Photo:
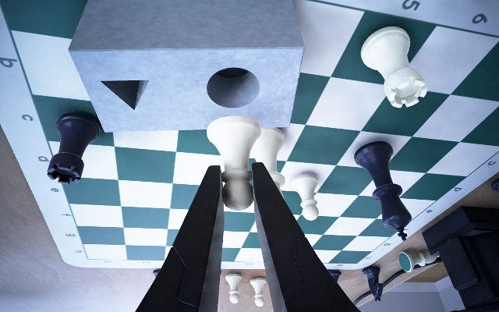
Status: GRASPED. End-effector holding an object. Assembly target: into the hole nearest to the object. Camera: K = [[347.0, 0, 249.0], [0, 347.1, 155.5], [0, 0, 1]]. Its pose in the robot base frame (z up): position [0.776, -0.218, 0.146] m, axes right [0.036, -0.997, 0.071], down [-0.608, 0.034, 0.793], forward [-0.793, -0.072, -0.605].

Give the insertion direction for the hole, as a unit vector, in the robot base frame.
[0.00, 0.00, -1.00]
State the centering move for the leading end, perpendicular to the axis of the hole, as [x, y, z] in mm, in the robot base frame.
[4.2, -0.6, 0.0]
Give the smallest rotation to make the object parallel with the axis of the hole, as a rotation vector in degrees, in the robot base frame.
[-1, 14, 0]
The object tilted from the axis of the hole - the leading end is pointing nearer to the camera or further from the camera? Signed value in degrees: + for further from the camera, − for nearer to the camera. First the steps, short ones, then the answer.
If it were straight, the object would be seen about 48° from end-on
It's seen about 62° from end-on
Its back end leans 62 - 48 = 14° further from the camera, so its leading end points nearer to the camera
Answer: -14
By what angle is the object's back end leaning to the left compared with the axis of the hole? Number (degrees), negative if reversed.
0
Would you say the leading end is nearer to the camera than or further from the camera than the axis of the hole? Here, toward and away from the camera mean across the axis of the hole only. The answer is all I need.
Further
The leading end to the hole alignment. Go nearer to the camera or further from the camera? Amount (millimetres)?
Nearer, 4.2 mm
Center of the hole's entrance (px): (233, 88)
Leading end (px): (233, 127)
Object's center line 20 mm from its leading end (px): (236, 176)
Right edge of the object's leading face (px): (260, 126)
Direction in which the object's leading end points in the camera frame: [-0.07, -0.91, 0.40]
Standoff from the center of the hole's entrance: 17.1 mm
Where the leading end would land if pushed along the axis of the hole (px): (232, 96)
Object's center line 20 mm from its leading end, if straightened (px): (236, 170)
